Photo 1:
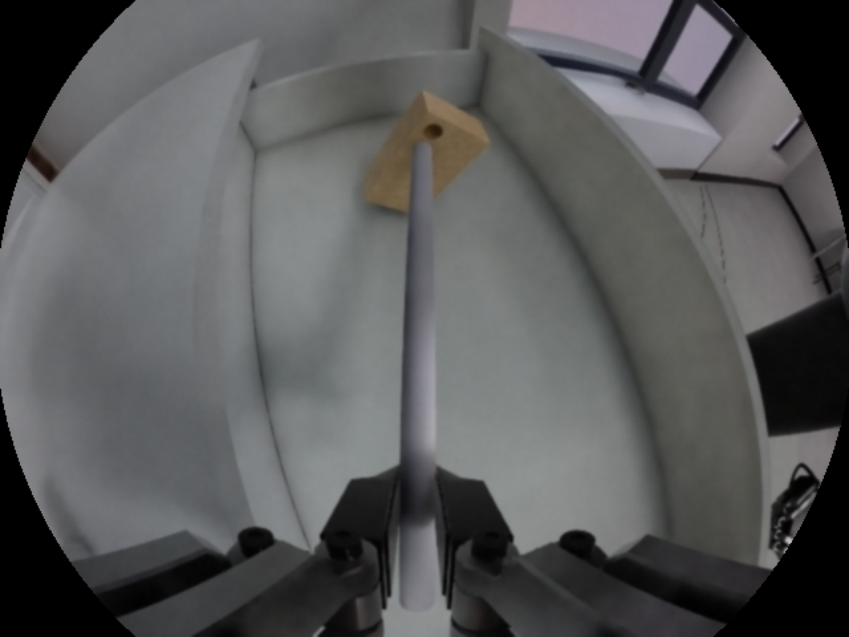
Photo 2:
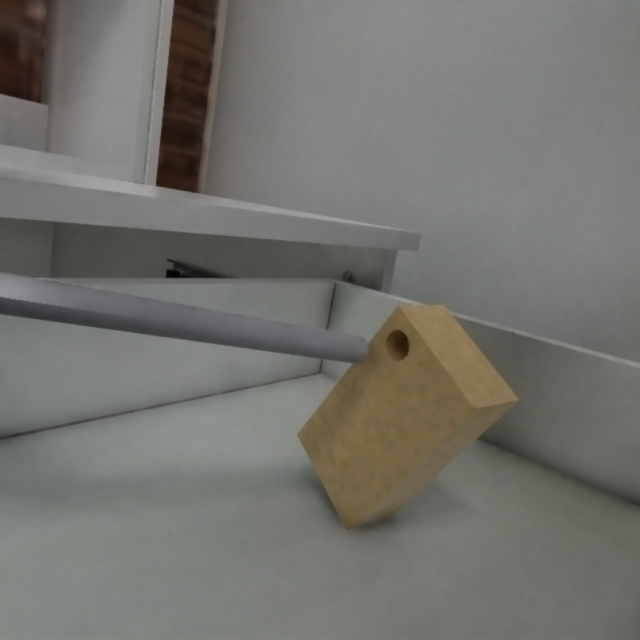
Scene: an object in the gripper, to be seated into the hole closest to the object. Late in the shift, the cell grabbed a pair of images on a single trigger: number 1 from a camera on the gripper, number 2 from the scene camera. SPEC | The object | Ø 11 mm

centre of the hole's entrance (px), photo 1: [433, 131]
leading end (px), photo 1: [422, 147]
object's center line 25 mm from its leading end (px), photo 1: [421, 170]
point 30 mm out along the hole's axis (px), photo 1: [440, 161]
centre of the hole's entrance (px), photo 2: [397, 345]
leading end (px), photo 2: [361, 350]
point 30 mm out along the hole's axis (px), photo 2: [341, 348]
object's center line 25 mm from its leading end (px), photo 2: [309, 342]
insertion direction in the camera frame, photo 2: [0.76, -0.01, 0.65]
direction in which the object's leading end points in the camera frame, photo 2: [0.80, 0.15, 0.58]
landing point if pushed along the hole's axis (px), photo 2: [380, 349]
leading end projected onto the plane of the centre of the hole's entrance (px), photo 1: [420, 137]
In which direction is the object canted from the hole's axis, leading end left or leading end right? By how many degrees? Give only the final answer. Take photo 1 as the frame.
5.7° right
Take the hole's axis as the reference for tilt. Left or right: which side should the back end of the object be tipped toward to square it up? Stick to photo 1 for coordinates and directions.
Right
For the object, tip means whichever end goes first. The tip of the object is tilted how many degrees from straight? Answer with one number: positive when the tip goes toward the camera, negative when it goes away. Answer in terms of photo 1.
-9.0°
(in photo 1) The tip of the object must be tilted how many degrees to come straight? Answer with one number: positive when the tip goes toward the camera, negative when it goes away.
+9.0°
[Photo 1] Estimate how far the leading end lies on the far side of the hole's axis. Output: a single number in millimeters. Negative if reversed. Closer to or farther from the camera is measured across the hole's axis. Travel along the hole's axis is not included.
2.3
